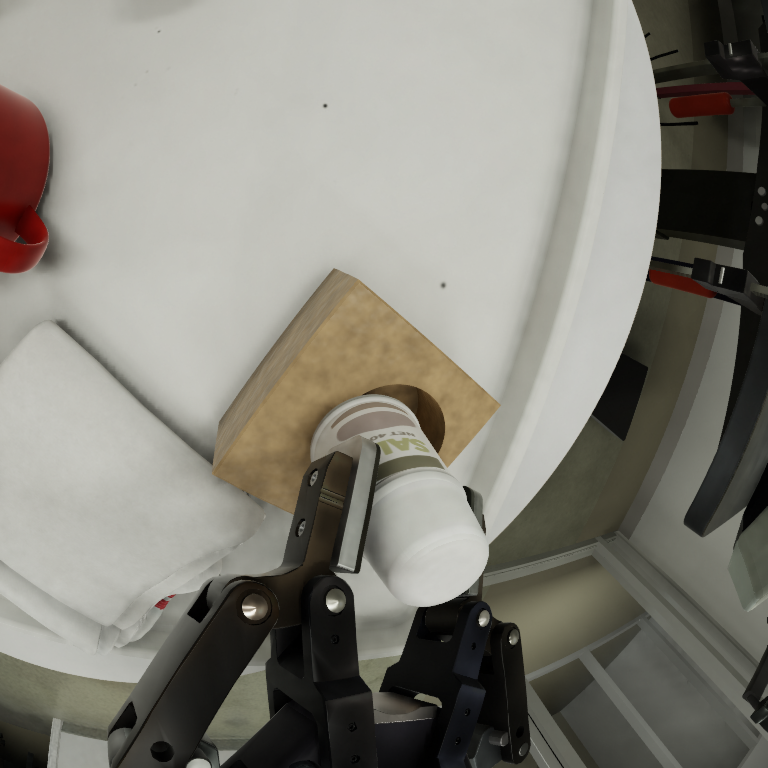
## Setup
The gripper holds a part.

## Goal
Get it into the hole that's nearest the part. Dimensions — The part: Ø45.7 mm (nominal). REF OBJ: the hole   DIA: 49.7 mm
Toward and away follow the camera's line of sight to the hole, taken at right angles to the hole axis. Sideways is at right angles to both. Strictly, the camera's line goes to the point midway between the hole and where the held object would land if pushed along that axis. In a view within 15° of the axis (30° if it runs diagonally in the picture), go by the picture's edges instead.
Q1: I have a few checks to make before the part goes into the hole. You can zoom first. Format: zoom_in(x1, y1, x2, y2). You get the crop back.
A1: zoom_in(150, 280, 480, 610)
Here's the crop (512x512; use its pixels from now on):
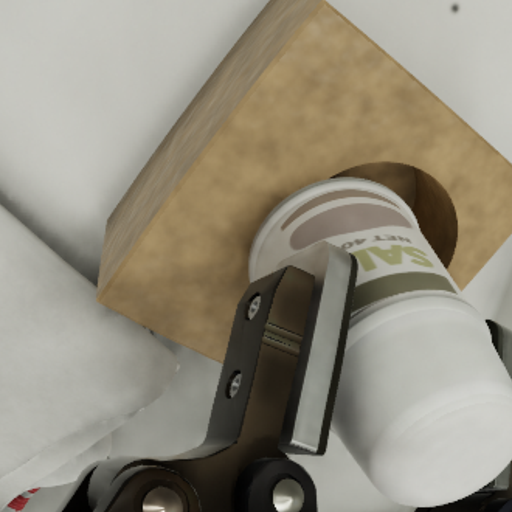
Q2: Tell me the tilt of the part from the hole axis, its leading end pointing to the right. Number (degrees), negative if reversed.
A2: -1
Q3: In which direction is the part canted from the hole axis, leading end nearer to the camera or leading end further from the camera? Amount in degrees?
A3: further, 1°
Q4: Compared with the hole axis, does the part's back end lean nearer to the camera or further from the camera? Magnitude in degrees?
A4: nearer, 1°
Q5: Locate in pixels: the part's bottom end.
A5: (336, 259)
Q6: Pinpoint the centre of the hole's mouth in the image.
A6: (372, 249)
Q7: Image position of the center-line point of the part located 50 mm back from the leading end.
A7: (411, 384)
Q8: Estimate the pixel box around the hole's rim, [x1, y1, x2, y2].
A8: [279, 161, 458, 326]
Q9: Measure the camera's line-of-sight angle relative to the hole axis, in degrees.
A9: 36°
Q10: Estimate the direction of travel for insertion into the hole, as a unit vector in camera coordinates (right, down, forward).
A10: [-0.30, -0.37, 0.88]
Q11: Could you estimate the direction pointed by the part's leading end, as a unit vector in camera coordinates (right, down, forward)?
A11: [-0.32, -0.34, 0.88]
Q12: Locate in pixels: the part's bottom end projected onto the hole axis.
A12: (374, 252)
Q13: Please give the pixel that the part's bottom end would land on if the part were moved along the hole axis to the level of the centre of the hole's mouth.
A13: (334, 256)
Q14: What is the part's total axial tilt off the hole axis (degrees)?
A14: 2°
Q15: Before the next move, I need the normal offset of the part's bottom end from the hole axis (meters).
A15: 0.010 m
